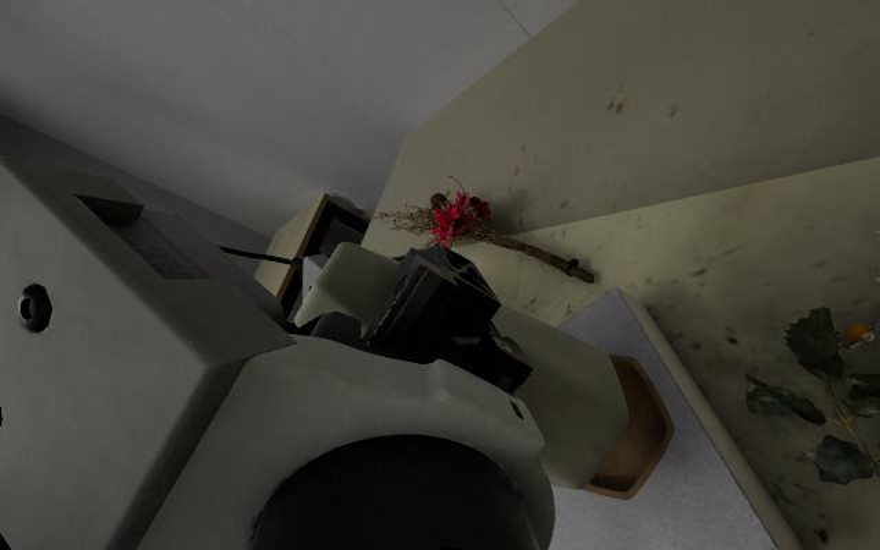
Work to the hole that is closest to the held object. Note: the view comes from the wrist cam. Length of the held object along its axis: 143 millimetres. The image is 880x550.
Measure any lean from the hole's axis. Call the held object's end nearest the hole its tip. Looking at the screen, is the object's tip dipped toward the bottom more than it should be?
Yes
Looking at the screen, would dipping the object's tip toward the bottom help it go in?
No
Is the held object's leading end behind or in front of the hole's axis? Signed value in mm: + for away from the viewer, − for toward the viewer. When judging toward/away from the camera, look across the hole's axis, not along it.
-8.4
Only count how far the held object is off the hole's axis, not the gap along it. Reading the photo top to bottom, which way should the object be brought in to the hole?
Toward the top
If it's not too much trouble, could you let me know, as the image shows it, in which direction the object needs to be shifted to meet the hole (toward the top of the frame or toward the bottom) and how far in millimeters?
Toward the top of the frame, 3.5 mm
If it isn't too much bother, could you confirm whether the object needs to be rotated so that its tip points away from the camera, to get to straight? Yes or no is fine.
Yes
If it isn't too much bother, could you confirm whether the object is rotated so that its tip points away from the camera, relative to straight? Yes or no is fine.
No
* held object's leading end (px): (569, 415)
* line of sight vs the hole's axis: 32°
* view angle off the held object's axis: 51°
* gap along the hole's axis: 35.9 mm
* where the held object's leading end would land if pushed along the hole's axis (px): (607, 429)
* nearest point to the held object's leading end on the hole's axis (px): (558, 404)
